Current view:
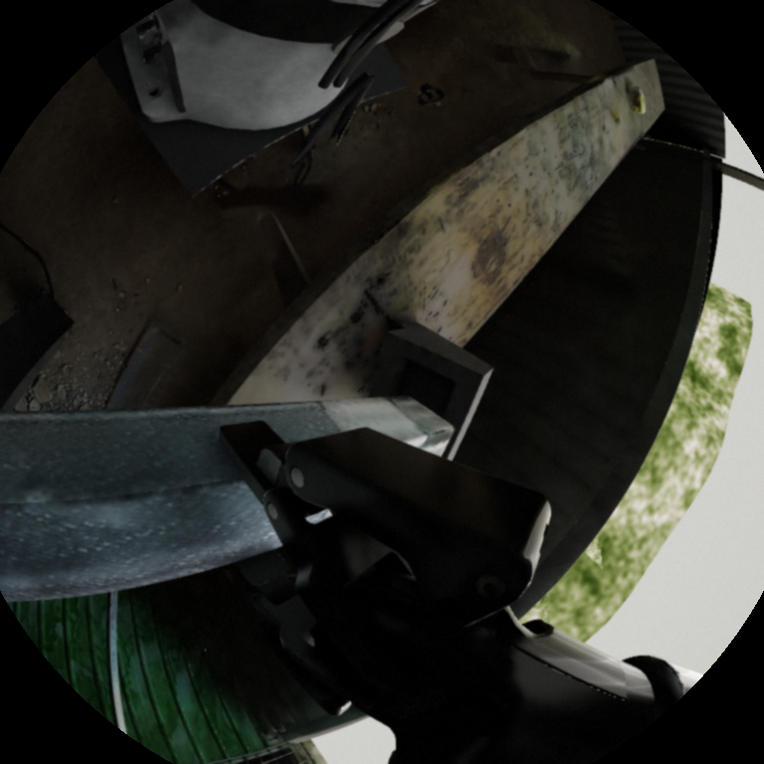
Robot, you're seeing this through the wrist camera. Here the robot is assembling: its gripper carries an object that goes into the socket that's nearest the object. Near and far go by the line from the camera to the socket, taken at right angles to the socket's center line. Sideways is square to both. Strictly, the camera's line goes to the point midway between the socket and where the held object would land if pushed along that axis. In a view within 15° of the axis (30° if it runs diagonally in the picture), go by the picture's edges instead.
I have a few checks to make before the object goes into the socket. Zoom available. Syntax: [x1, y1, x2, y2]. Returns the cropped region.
[150, 354, 560, 764]
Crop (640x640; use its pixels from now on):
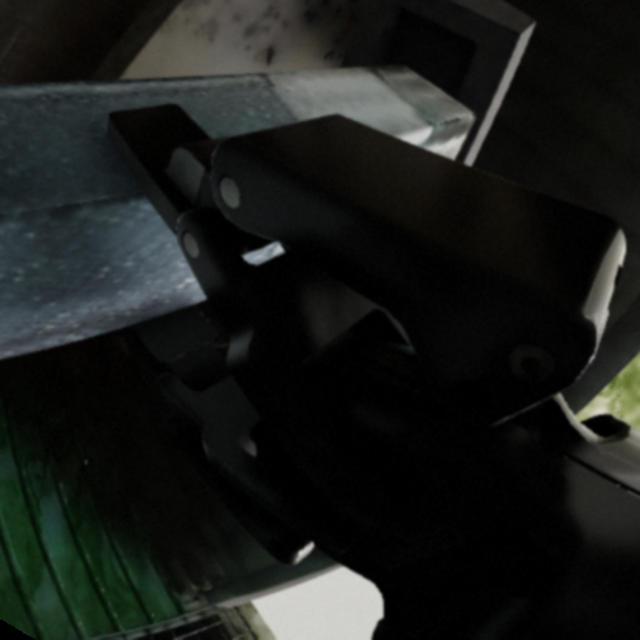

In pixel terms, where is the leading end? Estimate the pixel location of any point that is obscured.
(415, 133)

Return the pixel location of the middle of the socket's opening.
(417, 68)

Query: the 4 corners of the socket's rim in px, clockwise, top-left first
(391, 1), (478, 43), (441, 133), (364, 89)

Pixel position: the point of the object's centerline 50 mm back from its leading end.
(349, 151)

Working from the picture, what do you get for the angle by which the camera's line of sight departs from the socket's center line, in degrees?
31 degrees

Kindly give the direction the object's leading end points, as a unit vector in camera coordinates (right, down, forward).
[0.64, 0.00, 0.77]

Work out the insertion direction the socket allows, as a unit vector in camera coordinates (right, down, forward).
[0.55, -0.22, 0.81]

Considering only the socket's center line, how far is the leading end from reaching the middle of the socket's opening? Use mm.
22.8 mm

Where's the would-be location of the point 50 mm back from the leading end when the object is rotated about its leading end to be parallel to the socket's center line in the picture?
(360, 178)

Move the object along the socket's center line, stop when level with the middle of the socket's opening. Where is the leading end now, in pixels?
(434, 117)

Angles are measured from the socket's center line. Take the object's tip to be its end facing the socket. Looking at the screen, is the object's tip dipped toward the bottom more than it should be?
Yes
